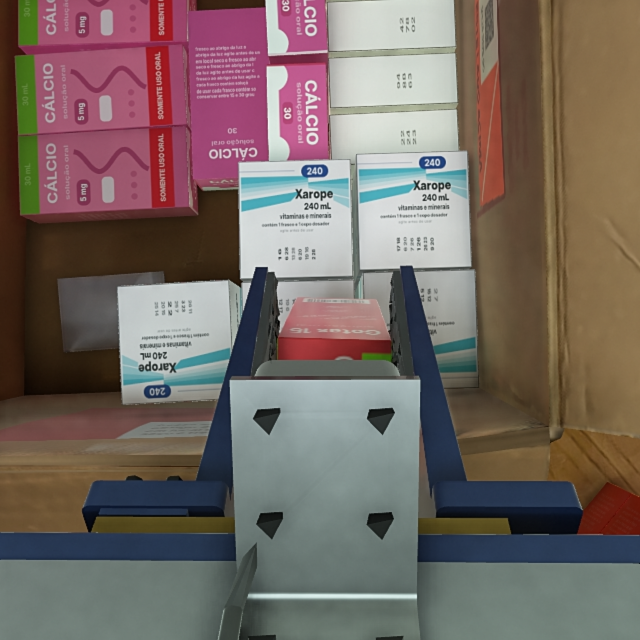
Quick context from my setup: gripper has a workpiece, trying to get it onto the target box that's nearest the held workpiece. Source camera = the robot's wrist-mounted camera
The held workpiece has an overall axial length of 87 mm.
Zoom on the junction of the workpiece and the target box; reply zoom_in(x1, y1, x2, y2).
zoom_in(200, 230, 500, 530)
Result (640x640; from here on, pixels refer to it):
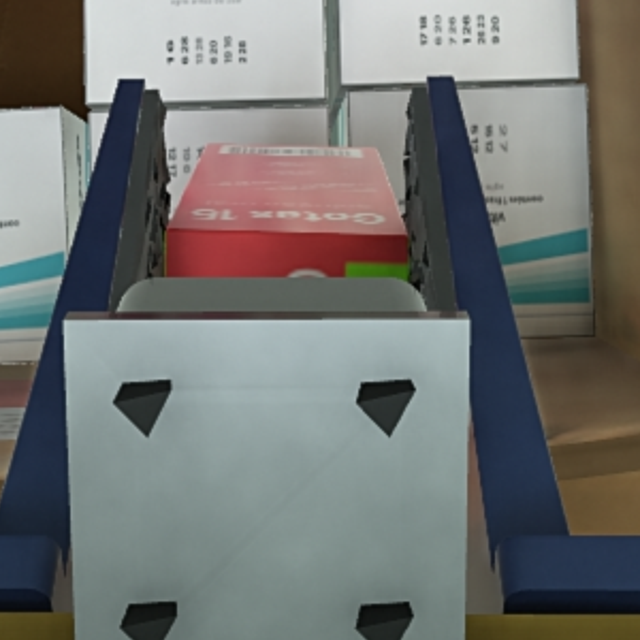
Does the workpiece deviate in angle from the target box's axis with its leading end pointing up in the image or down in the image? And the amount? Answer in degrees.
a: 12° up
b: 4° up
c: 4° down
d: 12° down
a
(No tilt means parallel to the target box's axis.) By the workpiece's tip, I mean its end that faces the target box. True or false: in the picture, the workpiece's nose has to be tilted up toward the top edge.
False
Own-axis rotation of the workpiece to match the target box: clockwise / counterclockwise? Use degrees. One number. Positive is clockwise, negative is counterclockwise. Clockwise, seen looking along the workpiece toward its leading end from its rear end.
-3
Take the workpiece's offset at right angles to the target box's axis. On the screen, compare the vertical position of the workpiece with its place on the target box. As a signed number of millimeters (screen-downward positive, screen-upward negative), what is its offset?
+3.4 mm
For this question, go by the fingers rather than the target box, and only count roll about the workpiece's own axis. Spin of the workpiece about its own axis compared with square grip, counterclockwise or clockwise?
Clockwise
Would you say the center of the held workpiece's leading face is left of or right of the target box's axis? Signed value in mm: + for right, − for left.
19.3
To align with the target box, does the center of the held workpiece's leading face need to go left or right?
Left
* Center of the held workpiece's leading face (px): (289, 245)
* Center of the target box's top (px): (211, 234)
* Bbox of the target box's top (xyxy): [87, 104, 336, 366]
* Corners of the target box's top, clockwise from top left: (87, 109), (330, 104), (336, 361), (91, 366)
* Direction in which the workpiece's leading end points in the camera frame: [0.03, -0.17, 0.99]
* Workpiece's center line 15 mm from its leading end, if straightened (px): (289, 244)
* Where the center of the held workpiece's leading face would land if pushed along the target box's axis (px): (287, 248)
